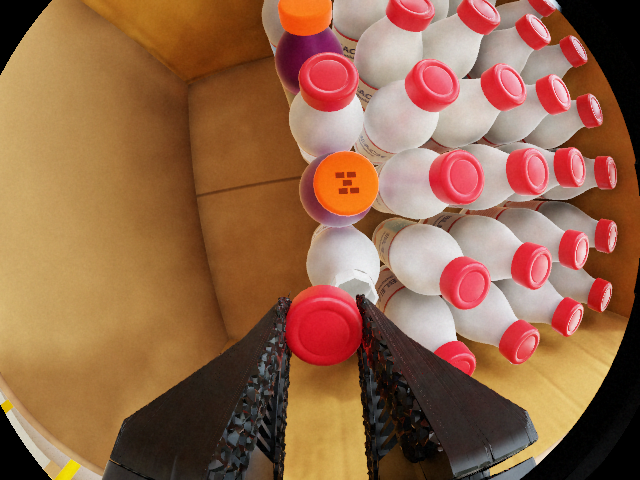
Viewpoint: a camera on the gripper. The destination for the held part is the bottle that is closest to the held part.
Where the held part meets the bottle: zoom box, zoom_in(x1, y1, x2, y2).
zoom_in(230, 210, 400, 380)
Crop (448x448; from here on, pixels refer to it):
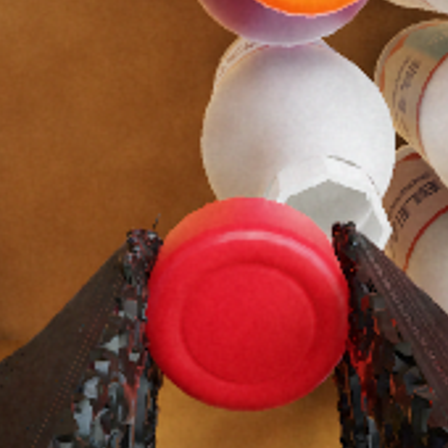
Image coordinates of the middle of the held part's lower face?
(246, 288)
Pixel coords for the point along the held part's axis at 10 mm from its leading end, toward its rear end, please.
(247, 315)
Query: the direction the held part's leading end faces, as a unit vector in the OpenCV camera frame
[0.00, -0.06, 1.00]
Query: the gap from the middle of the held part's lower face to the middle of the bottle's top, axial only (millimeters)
21.1 mm
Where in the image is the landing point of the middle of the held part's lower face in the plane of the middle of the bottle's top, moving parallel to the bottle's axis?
(245, 235)
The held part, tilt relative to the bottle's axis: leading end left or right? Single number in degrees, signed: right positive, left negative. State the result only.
-1.2
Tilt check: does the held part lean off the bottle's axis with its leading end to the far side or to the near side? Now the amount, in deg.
far side, 5.6°
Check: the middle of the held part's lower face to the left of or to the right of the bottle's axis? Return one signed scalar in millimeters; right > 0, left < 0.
-14.9
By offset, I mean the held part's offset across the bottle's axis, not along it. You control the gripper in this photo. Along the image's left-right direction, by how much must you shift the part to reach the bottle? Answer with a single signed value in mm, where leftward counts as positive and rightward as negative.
-14.9 mm
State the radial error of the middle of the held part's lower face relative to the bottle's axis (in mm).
15.1 mm
